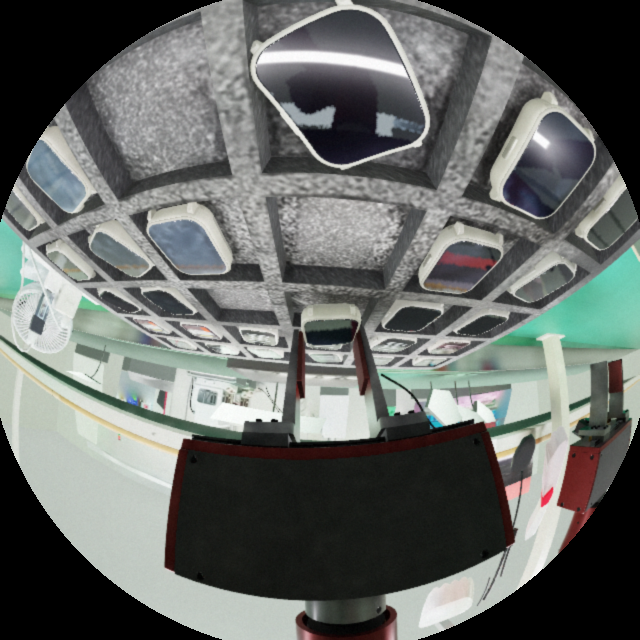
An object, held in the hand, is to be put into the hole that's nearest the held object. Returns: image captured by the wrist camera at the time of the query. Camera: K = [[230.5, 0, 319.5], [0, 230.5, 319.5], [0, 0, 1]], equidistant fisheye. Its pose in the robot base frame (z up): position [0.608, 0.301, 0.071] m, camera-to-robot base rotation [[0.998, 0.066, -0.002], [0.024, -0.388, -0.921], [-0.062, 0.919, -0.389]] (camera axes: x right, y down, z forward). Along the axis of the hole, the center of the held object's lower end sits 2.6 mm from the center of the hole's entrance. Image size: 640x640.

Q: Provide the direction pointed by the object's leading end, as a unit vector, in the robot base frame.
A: [-0.09, -0.06, -0.99]
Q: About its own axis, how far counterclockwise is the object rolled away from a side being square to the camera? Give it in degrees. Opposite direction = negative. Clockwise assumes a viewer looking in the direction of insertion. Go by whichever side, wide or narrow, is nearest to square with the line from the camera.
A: -3.3
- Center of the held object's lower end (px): (329, 317)
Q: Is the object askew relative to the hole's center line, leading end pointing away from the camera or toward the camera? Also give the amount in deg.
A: Away, 3.0°
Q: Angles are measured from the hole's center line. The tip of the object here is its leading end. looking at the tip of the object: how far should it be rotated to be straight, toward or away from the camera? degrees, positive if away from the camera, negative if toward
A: -3.0°
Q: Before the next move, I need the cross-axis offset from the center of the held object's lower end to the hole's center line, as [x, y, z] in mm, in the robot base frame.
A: [-0.5, 0.4, 0.0]
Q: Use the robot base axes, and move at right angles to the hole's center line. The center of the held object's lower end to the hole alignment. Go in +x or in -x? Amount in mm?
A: 0 mm
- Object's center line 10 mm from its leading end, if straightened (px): (329, 331)
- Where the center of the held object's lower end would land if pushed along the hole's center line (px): (329, 314)
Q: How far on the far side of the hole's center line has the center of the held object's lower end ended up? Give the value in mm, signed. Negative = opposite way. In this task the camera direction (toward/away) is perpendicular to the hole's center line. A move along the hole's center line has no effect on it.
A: 0
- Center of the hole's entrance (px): (329, 314)
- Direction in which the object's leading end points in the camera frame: [-0.03, -0.90, 0.44]
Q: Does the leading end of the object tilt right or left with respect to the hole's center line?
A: Left
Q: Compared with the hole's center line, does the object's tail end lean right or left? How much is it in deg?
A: Right, 5.4°
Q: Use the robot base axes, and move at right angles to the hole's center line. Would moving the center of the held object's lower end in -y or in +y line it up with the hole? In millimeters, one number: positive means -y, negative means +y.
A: 0
